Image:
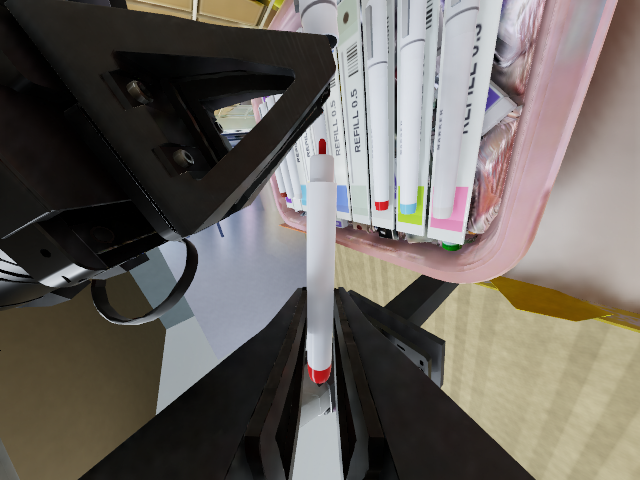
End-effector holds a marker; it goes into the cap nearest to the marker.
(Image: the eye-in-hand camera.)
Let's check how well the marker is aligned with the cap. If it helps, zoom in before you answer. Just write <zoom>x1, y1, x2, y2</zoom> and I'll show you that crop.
<zoom>160, 0, 460, 300</zoom>
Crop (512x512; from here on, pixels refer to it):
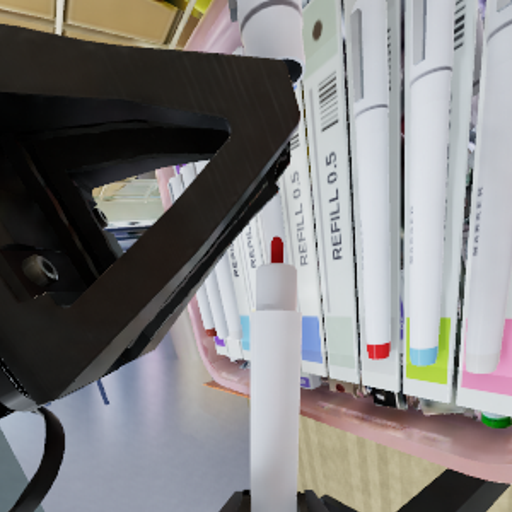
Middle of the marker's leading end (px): (277, 236)
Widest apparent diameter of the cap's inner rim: 51 px
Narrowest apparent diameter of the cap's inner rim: 31 px
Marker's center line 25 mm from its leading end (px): (275, 341)
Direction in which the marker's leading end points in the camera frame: [0.01, -0.98, -0.19]
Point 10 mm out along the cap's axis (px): (284, 129)

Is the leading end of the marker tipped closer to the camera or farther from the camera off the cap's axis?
Farther

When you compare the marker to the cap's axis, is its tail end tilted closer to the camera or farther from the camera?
Closer

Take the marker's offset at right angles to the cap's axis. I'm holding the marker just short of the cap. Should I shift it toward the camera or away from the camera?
I should shift it away from the camera.

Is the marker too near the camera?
Yes

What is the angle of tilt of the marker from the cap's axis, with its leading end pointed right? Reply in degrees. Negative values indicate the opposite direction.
10

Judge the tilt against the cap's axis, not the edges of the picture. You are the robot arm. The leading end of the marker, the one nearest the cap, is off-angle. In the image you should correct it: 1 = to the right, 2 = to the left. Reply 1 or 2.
2
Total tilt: 13°
